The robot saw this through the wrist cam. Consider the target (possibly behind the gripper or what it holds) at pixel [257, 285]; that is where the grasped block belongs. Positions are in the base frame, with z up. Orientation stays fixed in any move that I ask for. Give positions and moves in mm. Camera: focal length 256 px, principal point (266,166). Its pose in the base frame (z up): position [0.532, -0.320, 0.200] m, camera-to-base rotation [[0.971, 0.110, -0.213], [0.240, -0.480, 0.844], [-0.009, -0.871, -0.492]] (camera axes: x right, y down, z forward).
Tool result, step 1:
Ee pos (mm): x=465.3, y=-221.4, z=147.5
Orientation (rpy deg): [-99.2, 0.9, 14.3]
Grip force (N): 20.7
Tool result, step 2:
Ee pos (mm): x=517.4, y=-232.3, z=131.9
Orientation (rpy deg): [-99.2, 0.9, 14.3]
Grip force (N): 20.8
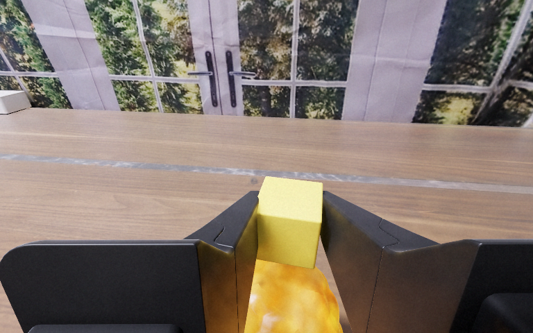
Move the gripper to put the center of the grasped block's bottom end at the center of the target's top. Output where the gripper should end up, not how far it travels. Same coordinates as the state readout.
x=508.0, y=-247.9, z=120.6
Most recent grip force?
20.8 N
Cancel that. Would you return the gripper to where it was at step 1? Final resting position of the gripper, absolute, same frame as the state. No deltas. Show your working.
Now at x=517.4, y=-232.3, z=131.9
Move by x=-52.1, y=10.9, z=15.6
x: 517.4 - 52.1 = 465.3
y: -232.3 + 10.9 = -221.4
z: 131.9 + 15.6 = 147.5
Answer: x=465.3, y=-221.4, z=147.5
